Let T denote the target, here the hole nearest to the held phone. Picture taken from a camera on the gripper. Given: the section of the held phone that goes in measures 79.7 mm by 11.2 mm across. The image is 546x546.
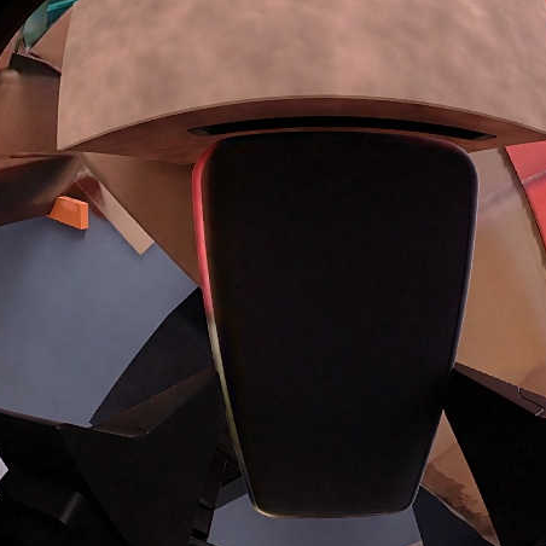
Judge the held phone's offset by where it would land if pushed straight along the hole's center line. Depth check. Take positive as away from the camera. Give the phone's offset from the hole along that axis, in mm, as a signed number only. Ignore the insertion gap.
-3.7
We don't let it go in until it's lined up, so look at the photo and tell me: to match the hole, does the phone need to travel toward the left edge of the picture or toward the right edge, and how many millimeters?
Toward the right edge, 2.8 mm
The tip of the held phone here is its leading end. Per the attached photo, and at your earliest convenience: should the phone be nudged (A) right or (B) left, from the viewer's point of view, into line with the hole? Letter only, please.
A
